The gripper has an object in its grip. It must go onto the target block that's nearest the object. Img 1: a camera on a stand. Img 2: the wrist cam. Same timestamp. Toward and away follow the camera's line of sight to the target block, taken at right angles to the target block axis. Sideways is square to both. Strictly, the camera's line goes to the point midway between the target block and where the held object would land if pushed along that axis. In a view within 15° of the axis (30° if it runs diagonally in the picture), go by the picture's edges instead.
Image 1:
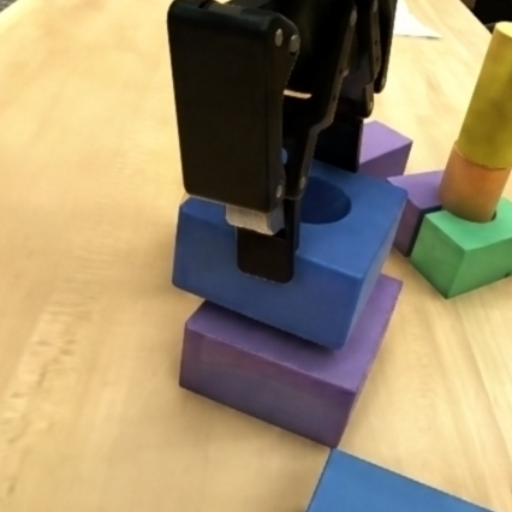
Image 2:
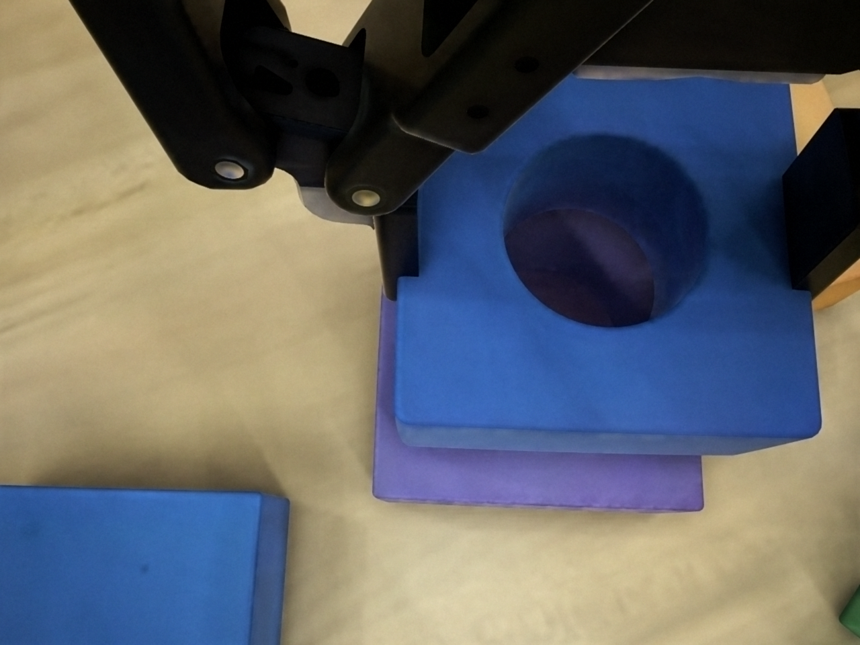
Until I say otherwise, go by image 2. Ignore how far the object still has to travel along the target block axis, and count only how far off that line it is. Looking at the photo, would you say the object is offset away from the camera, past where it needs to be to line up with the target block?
Yes
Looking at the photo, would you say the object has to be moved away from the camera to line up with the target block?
No
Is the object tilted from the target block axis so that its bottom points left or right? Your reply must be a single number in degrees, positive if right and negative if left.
-1
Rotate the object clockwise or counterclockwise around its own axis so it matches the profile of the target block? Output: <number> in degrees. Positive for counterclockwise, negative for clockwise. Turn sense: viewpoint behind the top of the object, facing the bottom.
0
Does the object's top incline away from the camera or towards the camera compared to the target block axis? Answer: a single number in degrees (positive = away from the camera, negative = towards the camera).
0
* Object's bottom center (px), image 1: [291, 266]
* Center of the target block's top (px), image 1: [306, 299]
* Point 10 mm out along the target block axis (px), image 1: [310, 282]
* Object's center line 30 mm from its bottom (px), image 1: [302, 212]
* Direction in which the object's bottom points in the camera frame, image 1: [-0.25, 0.83, 0.49]
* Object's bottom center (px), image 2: [568, 287]
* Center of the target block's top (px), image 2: [537, 344]
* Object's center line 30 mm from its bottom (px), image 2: [594, 241]
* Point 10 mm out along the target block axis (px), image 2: [543, 334]
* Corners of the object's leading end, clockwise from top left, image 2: [410, 134], [722, 143], [744, 458], [397, 447]
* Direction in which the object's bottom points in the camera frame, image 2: [0.00, 0.25, 0.97]
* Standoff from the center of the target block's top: 9.4 mm
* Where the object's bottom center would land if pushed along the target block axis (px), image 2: [562, 299]
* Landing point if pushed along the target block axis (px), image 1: [287, 282]
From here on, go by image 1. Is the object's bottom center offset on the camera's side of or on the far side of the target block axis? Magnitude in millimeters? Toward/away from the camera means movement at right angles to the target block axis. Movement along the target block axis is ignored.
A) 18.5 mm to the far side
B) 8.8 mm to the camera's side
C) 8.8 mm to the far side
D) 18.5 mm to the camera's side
C
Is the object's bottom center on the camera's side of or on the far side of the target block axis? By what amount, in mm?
Far side, 8.8 mm
